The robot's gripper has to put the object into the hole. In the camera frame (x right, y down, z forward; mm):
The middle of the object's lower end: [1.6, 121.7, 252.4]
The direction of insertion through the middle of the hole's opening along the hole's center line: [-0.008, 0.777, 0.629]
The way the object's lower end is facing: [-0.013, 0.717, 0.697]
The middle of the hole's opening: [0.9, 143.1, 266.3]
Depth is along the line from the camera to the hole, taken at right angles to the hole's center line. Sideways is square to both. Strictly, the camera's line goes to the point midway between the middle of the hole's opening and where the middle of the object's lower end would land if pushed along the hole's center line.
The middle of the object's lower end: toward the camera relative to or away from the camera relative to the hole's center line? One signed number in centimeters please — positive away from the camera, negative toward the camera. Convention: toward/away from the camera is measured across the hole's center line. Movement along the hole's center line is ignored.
0.3
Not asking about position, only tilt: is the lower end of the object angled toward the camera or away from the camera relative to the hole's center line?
Away
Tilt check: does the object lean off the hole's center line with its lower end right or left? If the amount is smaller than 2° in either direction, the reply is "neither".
neither
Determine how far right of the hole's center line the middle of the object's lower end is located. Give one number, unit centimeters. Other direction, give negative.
0.0
